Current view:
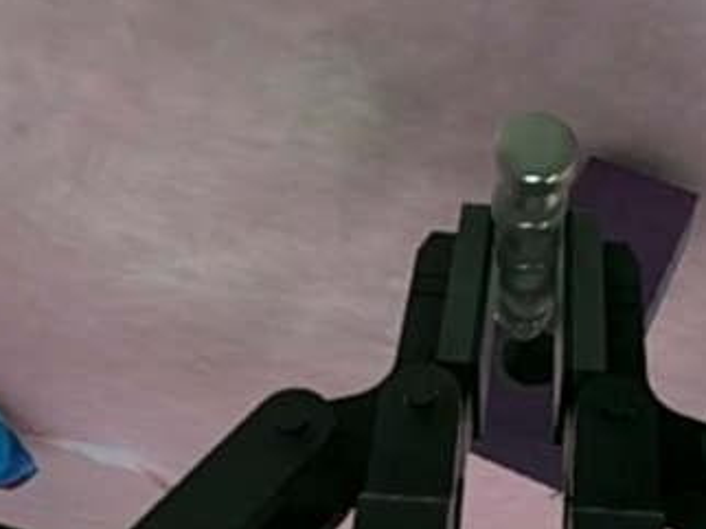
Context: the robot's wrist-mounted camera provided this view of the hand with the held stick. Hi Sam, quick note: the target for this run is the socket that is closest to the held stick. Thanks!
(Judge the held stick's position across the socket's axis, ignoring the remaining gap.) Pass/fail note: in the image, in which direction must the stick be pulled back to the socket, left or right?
Right
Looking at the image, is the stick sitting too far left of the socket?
Yes
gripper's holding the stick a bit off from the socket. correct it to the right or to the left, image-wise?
to the right
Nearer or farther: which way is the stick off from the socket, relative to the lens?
Nearer
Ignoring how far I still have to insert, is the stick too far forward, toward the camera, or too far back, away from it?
It's too far forward.
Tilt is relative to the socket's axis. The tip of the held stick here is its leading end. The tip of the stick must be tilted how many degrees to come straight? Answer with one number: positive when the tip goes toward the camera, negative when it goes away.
+15.9°
